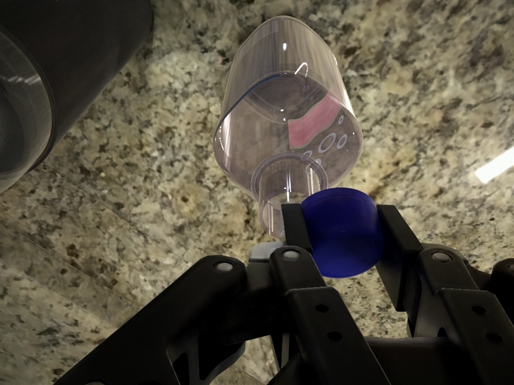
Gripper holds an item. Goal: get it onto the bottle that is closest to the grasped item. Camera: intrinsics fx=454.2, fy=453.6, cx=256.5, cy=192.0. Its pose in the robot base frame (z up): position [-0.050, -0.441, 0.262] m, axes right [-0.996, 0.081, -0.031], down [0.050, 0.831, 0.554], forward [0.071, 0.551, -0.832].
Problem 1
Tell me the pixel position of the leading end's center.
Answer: (335, 214)
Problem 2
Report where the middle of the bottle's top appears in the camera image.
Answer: (290, 215)
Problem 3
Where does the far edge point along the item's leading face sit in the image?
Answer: (337, 239)
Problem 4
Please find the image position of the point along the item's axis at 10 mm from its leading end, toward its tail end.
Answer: (338, 236)
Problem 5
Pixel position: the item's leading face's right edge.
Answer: (376, 210)
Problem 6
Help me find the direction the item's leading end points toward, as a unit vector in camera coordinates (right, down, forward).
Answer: [0.00, -0.72, 0.69]
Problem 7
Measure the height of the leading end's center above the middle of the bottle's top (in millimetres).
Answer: 4 mm
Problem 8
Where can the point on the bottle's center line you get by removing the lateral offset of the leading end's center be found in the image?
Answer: (291, 221)
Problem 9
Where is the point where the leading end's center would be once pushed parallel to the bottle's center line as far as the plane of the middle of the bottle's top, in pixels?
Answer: (334, 208)
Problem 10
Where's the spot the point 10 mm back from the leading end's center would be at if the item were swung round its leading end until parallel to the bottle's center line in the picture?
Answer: (338, 231)
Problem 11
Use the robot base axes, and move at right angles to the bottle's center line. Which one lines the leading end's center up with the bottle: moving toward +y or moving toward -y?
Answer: +y
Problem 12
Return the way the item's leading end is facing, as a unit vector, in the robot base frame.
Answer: [0.01, -0.22, -0.98]
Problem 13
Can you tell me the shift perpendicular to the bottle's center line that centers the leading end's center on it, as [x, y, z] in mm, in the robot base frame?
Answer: [16.6, 2.4, 0.0]
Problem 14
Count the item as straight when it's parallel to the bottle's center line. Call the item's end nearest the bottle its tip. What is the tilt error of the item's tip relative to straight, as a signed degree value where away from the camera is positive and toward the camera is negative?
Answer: -13°
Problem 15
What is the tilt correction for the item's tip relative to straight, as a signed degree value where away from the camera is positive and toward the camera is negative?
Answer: +13°
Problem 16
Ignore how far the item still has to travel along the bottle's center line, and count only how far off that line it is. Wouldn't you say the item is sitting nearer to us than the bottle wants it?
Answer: Yes
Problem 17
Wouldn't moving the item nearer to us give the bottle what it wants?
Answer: No
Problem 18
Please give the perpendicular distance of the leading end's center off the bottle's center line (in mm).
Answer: 17 mm
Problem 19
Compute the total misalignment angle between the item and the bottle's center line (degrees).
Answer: 13 degrees
